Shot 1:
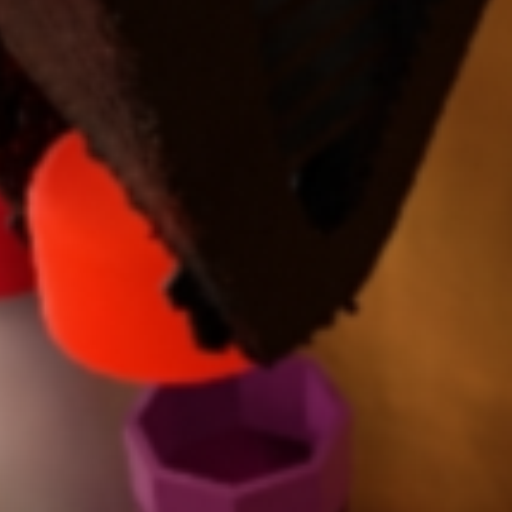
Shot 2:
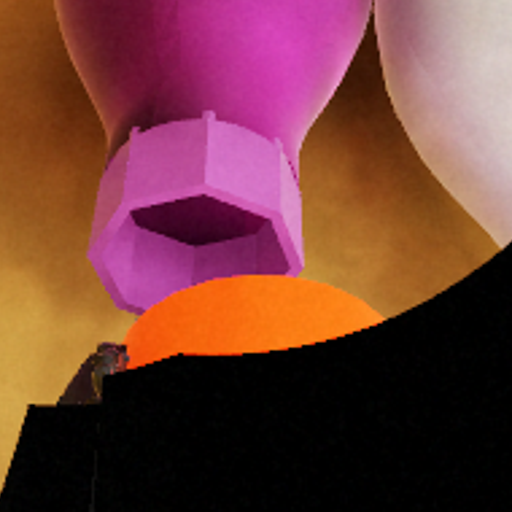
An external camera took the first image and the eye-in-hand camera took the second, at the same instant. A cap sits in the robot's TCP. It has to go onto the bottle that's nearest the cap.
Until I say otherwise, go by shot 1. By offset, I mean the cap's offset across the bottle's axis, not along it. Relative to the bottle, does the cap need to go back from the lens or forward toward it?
Forward toward the lens, 6.3 mm.

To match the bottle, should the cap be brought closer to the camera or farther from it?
Closer

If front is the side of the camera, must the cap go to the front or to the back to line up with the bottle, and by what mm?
To the front, 6.3 mm.

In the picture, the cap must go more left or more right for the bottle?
More right

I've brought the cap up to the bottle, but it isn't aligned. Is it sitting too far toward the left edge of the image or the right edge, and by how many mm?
The left edge, 4.3 mm
